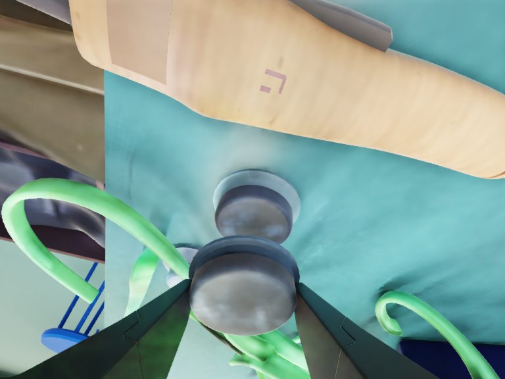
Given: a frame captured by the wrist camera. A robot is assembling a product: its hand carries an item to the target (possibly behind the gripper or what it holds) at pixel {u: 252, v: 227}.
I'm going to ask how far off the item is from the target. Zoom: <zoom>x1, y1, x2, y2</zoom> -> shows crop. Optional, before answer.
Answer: <zoom>120, 130, 330, 340</zoom>
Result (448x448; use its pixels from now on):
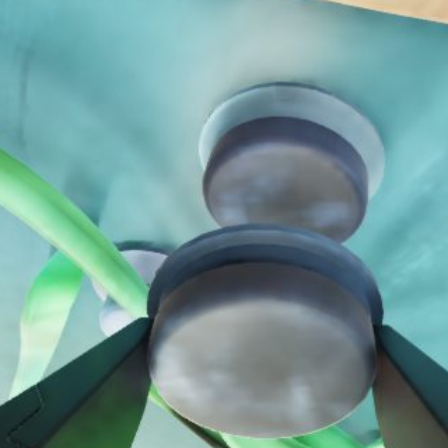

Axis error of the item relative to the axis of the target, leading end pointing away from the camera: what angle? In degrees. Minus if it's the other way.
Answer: 8

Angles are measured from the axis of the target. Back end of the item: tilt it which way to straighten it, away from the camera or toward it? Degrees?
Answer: Away from the camera, 8°

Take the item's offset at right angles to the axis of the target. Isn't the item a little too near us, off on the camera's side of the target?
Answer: No

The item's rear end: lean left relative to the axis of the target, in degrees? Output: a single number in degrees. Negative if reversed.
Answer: -5
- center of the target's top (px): (282, 207)
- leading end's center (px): (265, 309)
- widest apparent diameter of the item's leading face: 232 px
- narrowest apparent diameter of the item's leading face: 158 px
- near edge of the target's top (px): (292, 146)
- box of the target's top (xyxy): [202, 146, 363, 258]
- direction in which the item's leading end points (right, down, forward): [0.02, -0.53, 0.85]
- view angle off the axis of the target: 48 degrees
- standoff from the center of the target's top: 29 mm
